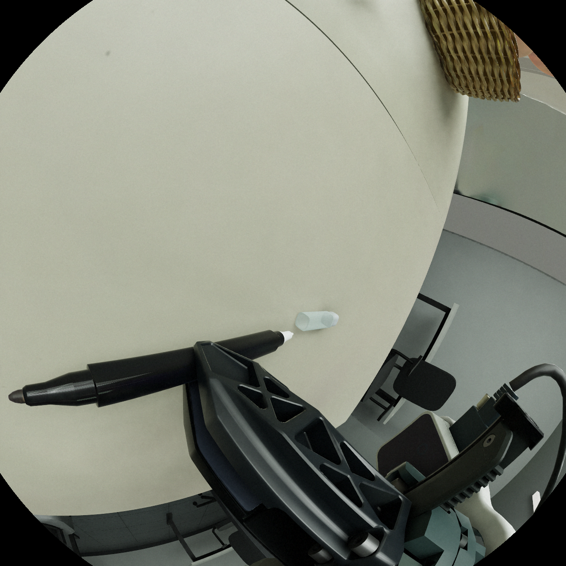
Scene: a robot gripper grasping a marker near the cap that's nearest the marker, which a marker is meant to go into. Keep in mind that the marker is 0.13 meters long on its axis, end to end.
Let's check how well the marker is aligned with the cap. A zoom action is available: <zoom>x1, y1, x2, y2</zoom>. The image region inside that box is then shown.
<zoom>230, 280, 330, 380</zoom>
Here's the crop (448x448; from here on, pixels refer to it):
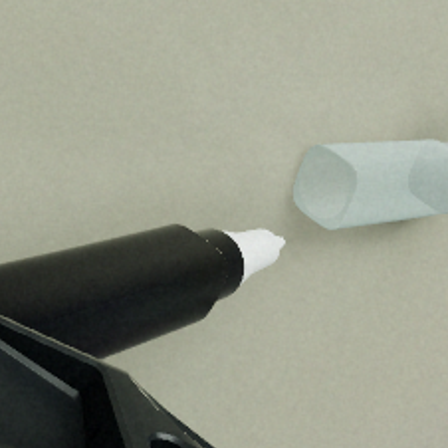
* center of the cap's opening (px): [323, 187]
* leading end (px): [282, 241]
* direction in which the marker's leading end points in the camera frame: [0.49, 0.04, 0.87]
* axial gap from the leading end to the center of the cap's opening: 10.2 mm
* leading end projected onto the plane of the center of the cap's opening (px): [334, 234]

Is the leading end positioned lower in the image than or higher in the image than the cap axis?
lower

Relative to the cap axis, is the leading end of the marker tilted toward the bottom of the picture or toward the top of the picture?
up

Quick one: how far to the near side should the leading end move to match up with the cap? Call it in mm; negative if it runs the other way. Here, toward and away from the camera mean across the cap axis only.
-1.0

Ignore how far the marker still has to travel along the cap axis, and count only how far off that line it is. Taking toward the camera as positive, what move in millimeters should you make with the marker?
-1.0 mm

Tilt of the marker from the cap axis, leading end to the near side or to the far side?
far side

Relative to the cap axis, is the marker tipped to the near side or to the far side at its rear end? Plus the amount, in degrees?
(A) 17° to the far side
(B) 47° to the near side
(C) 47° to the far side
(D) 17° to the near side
D
